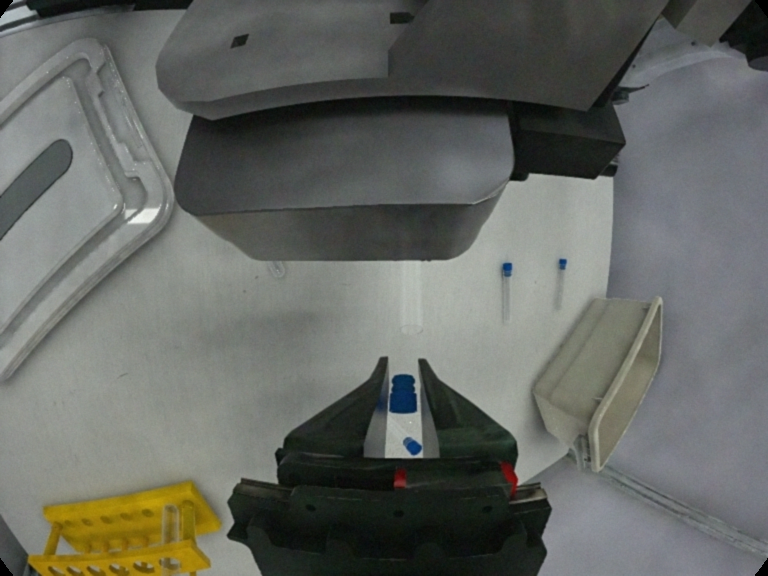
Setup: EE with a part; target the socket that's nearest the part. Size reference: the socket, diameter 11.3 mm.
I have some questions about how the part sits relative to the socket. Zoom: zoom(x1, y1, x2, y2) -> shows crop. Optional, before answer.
zoom(320, 290, 480, 450)
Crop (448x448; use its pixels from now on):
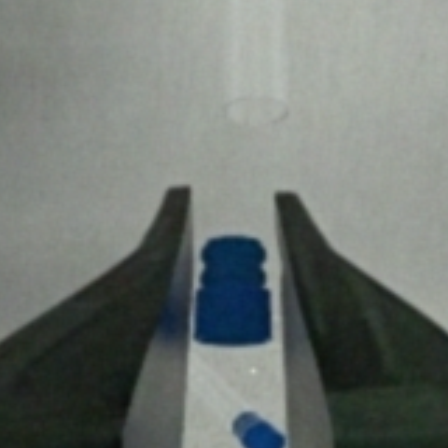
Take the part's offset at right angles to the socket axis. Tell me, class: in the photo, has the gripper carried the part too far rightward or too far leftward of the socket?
It has carried it too far leftward.
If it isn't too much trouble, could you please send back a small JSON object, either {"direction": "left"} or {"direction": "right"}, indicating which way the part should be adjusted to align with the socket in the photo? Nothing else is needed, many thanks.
{"direction": "right"}
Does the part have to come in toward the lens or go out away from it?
out
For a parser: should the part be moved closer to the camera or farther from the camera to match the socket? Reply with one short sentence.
It should be moved farther from the camera.
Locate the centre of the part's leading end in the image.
(233, 243)
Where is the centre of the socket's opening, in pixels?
(256, 112)
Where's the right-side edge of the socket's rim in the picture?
(287, 112)
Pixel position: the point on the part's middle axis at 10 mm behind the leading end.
(232, 301)
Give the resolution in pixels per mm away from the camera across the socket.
2.3
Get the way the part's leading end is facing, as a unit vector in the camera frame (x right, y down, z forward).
[0.03, -0.86, 0.51]
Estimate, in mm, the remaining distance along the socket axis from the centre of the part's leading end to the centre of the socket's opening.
26 mm
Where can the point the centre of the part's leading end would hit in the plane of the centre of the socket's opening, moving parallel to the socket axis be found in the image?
(235, 101)
